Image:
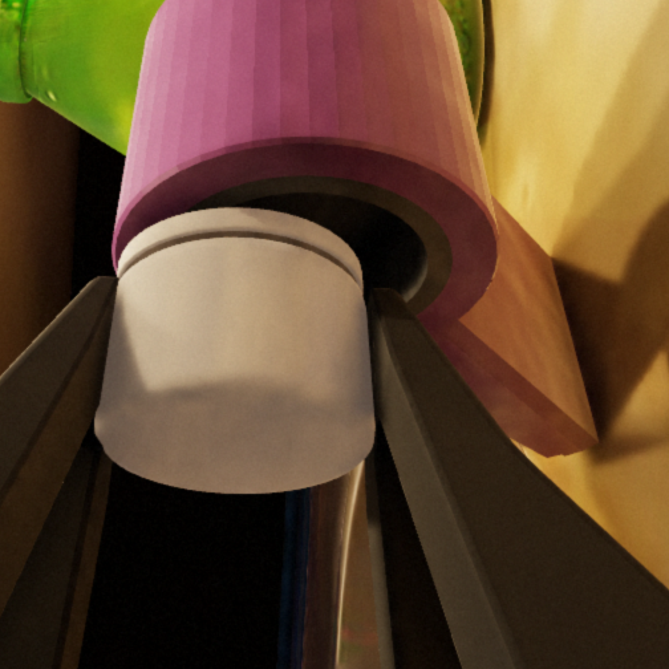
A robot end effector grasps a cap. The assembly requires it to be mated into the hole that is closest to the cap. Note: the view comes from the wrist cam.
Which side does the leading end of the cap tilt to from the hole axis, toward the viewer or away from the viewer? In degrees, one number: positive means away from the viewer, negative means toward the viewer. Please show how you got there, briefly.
If it were straight, the cap would be seen about 57° from end-on
It's seen about 59° from end-on
Its back end leans 59 - 57 = 2° away from the viewer, so its leading end points toward the viewer
Answer: -2
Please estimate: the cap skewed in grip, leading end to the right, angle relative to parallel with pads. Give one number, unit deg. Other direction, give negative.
-1
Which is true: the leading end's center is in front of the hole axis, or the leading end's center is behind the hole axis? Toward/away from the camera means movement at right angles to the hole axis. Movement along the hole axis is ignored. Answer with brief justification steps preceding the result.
Leading end at [239, 276], hole at [304, 269]
Gap along the axis ≈ 2.4 mm
Pushed straight in, it lands at [240, 260]
Its miss has a component of 8.8 px toward the viewer
Scale that way ≈ 4.47 px/mm
Offset = 8.8 / 4.47 = 2.0 mm
Answer: In front
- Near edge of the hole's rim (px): [308, 192]
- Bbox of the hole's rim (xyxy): [182, 192, 427, 333]
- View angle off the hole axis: 56 degrees
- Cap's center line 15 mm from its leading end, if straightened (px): [235, 389]
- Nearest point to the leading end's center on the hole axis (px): [304, 285]
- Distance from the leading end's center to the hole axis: 8.4 mm
